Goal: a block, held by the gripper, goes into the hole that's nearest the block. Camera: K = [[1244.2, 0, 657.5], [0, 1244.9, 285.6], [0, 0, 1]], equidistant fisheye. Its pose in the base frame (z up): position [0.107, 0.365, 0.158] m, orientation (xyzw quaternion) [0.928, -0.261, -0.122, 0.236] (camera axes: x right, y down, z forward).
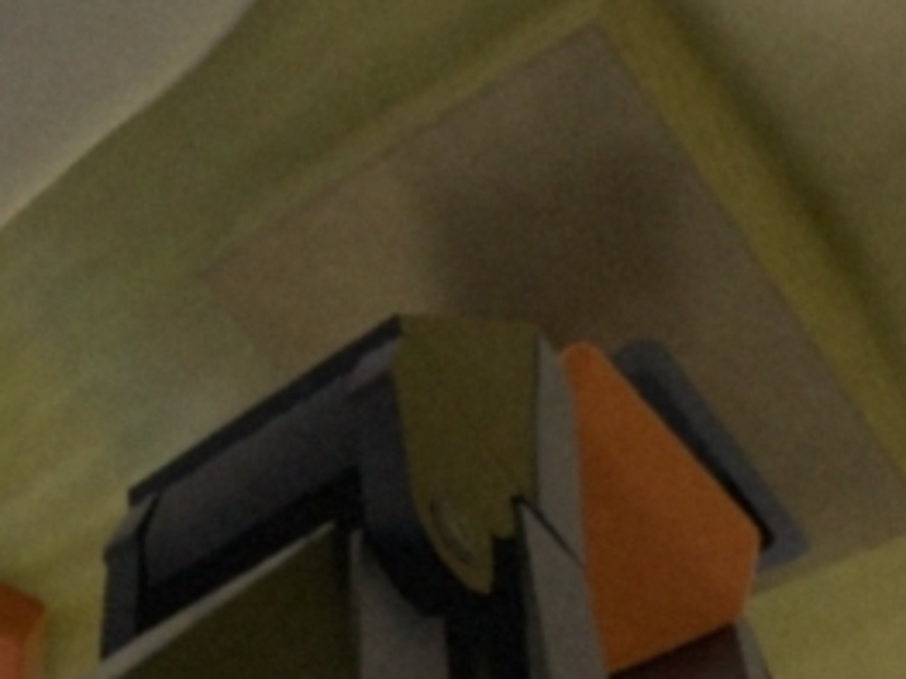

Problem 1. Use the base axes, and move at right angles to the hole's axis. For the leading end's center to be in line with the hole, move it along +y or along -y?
-y
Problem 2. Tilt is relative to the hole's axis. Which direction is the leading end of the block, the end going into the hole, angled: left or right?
right
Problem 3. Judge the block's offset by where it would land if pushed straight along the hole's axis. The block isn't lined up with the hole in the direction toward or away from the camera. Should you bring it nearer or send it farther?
Farther
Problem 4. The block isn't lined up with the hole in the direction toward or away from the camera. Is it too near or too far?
Too near
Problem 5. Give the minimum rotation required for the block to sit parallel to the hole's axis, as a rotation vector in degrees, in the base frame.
[4, 4, 0]
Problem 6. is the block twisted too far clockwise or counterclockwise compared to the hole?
counterclockwise
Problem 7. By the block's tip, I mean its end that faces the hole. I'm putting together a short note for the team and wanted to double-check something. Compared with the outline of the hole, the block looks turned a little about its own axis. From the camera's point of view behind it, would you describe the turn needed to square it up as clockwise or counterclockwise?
Clockwise
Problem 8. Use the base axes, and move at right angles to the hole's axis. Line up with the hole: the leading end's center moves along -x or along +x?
-x
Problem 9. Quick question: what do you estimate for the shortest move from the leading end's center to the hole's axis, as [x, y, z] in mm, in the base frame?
[-9.7, -16.1, 0.0]
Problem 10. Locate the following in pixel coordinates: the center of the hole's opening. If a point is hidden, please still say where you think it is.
(610, 505)
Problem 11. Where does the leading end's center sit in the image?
(576, 493)
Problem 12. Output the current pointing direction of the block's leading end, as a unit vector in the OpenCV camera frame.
[0.20, -0.47, 0.86]
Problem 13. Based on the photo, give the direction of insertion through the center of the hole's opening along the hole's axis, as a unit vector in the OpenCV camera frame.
[0.10, -0.50, 0.86]
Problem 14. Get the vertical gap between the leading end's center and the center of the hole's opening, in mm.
20.2
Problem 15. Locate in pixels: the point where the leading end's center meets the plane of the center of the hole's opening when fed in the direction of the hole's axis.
(601, 390)
